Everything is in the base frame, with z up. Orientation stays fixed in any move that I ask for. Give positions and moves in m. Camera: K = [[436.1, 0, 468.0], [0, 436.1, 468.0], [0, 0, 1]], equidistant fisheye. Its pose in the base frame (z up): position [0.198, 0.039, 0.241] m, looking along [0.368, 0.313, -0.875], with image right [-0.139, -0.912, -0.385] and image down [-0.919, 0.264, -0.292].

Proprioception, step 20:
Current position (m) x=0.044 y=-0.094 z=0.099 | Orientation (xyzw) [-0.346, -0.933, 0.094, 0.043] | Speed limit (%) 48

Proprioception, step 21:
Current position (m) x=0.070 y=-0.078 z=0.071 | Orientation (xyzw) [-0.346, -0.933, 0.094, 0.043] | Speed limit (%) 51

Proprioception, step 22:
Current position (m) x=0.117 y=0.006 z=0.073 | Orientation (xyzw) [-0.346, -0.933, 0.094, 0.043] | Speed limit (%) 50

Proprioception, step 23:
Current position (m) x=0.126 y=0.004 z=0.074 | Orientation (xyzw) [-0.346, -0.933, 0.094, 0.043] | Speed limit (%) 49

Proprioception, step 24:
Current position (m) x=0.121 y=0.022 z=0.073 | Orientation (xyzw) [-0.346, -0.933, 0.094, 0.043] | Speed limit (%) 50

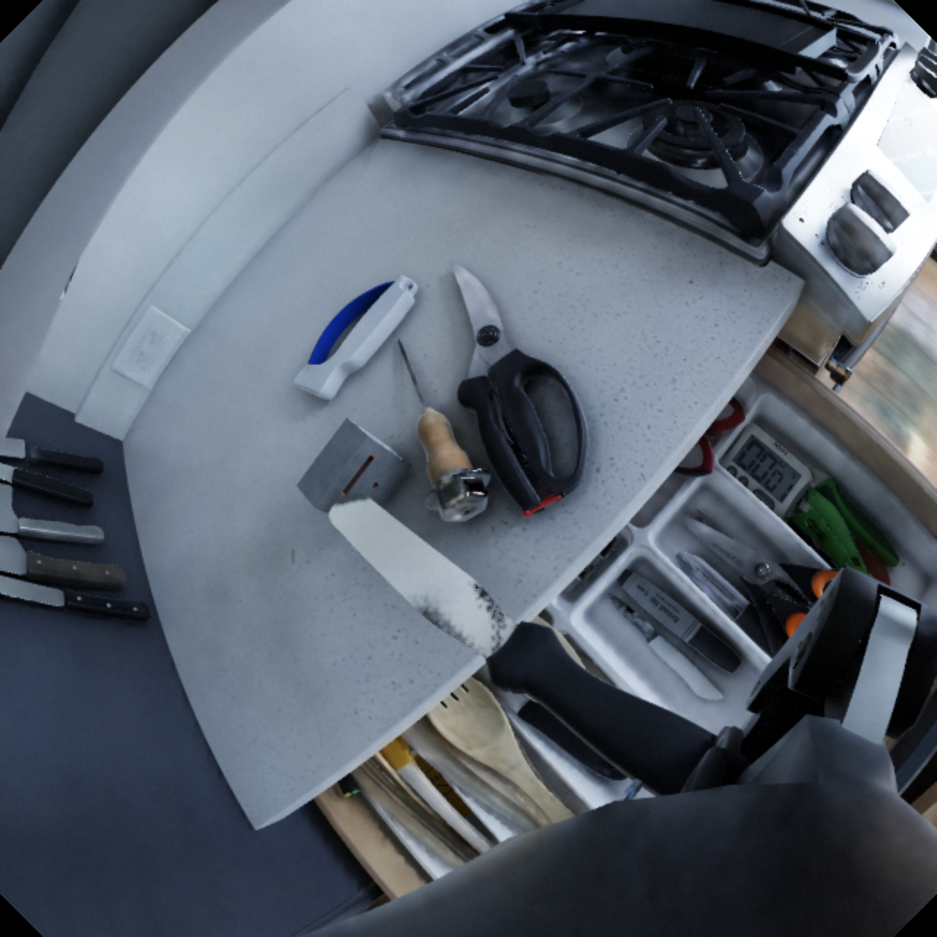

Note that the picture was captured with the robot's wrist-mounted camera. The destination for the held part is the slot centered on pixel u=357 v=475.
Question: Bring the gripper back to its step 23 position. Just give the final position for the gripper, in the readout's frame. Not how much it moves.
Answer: x=0.126 y=0.004 z=0.074
